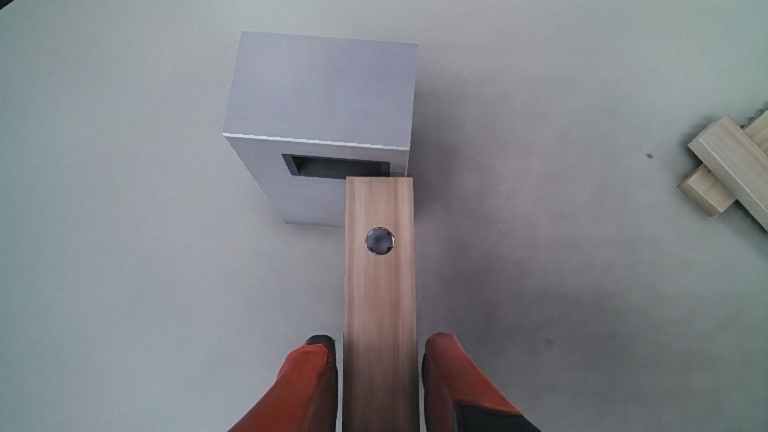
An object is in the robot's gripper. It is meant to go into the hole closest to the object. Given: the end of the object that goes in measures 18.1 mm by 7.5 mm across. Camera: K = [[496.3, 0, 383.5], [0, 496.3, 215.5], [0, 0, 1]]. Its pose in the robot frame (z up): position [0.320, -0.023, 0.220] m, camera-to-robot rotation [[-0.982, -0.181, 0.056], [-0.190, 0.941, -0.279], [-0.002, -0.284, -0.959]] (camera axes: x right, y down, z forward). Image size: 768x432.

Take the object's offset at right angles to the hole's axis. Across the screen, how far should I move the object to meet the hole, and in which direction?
12 mm to the left

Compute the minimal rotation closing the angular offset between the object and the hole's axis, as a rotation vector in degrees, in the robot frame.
[-1, 0, -5]

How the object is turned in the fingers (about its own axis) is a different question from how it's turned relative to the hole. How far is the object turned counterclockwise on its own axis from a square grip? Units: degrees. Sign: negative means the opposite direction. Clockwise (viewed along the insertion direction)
-2.2

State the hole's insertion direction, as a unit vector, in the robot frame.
[0.11, -0.99, 0.00]

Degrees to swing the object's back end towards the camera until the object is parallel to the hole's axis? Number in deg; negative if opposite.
-1.5

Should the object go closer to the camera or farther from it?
Farther

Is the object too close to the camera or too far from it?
Too close

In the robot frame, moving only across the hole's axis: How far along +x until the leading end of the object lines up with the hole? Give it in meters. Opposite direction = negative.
0.012

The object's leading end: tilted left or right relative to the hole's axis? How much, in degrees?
Left, 5.2°

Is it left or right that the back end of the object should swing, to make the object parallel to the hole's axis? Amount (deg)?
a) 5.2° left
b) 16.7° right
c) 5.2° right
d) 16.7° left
a

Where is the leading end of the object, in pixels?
(379, 181)

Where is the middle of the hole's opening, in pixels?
(337, 169)

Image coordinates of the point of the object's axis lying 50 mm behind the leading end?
(380, 371)

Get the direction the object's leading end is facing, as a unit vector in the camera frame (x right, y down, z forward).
[-0.01, -0.95, 0.30]

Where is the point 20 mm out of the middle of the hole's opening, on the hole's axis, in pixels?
(329, 238)

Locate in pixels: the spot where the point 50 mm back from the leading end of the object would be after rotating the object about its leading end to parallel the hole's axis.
(361, 370)

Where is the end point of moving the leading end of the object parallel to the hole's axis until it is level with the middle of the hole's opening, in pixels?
(380, 171)
